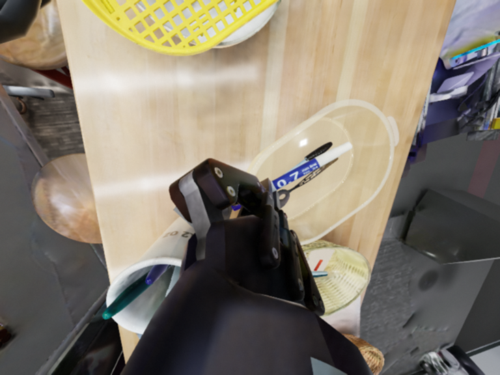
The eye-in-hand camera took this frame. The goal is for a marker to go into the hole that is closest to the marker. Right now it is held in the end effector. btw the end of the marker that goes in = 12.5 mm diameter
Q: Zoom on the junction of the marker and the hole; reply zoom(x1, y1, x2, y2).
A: zoom(180, 160, 280, 260)
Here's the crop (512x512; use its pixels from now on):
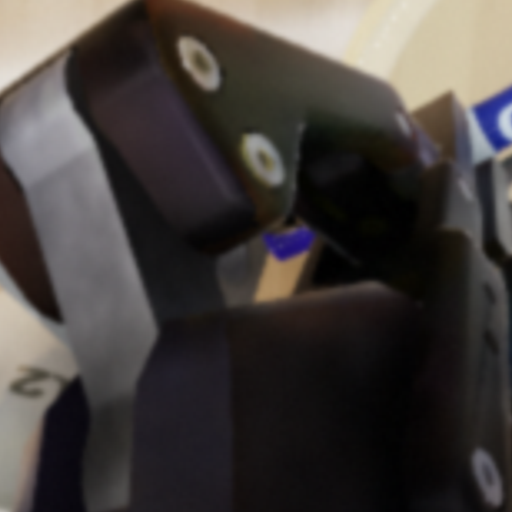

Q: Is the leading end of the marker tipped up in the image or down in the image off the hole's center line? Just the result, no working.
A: Down

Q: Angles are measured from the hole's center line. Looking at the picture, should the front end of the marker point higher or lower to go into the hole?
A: higher

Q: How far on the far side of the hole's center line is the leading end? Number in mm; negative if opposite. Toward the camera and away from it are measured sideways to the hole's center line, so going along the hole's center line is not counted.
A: -2.2

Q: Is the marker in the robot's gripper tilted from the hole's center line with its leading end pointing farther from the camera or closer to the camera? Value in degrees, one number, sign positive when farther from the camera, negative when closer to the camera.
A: -4.0

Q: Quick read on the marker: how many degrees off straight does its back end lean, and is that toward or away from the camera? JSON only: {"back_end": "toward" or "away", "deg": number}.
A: {"back_end": "away", "deg": 4.0}
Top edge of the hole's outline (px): x=212, y=219
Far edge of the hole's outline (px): x=242, y=240
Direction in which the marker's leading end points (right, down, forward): [-0.83, 0.47, 0.29]
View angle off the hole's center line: 56.5 degrees
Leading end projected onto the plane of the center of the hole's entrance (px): x=229, y=265
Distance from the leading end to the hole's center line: 4.5 mm
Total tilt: 4.5 degrees
